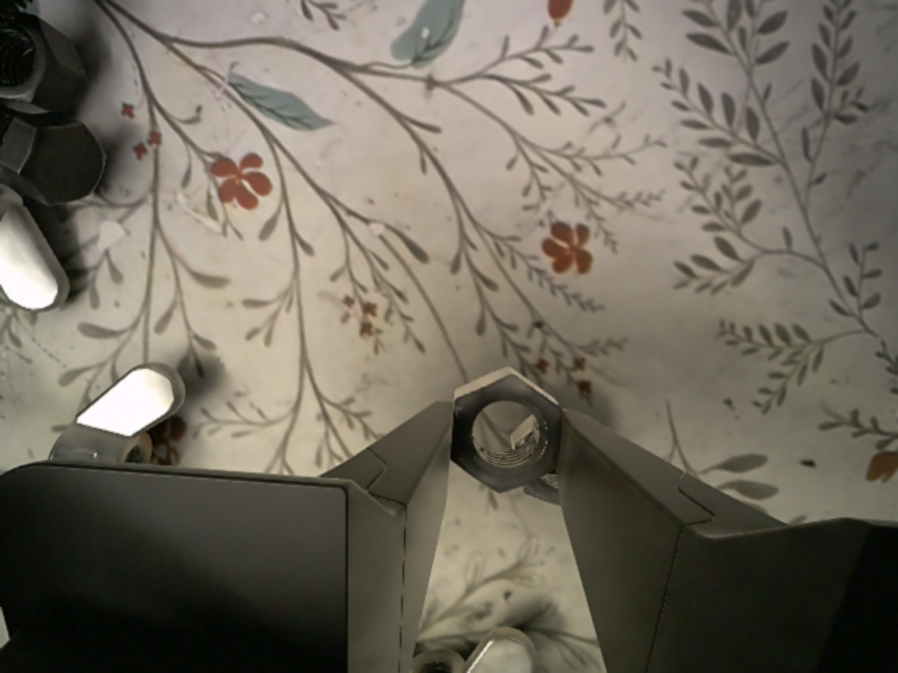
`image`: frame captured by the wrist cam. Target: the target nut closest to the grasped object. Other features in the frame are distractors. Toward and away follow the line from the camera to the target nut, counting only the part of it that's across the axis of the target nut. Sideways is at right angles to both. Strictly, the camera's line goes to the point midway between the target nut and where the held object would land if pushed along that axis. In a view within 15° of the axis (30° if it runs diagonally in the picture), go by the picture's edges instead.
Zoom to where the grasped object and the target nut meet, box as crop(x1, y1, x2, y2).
crop(240, 190, 680, 630)
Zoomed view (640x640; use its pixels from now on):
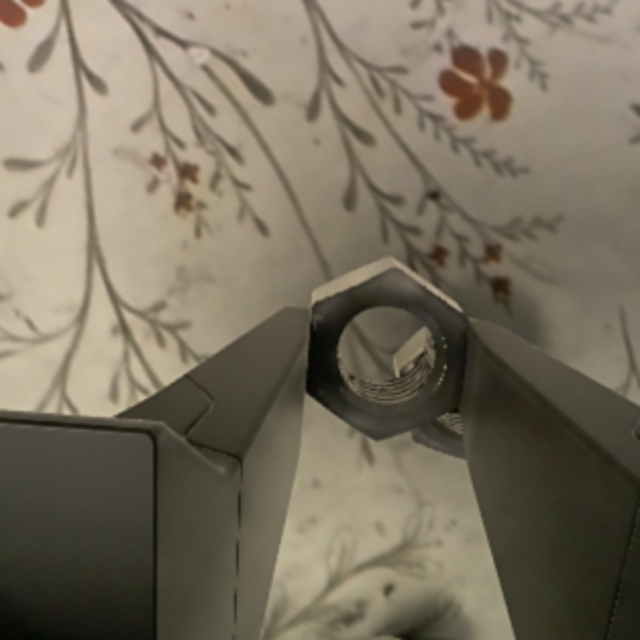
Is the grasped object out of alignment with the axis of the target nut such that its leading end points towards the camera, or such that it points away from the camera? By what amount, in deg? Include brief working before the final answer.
Leading end at [380, 335]
10 mm back along its center line: [385, 353]
If it were straight, that would be at [387, 352]
The difference has a component of 0.4 px away from the camera
At about 6.69 px/mm, that's 0.4 / 6.69 = 0.1 mm
Its rear end leans asin(0.1 / 10) = 1° that way, so its leading end points towards the camera
=> Towards, 1°
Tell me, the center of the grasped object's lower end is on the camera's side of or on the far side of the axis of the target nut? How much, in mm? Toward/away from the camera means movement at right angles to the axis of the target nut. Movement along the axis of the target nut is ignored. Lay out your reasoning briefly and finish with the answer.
Leading end at [380, 335], target nut at [470, 396]
Gap along the axis ≈ 10.1 mm
Pushed straight on, it lands at [374, 320]
Its miss has a component of 112.1 px towards the camera
Scale that way ≈ 5.59 px/mm
Offset = 112.1 / 5.59 = 20.1 mm
=> Camera's side, 20.1 mm
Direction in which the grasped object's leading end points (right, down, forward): [0.02, -0.10, 0.99]
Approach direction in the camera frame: [0.00, -0.09, 1.00]
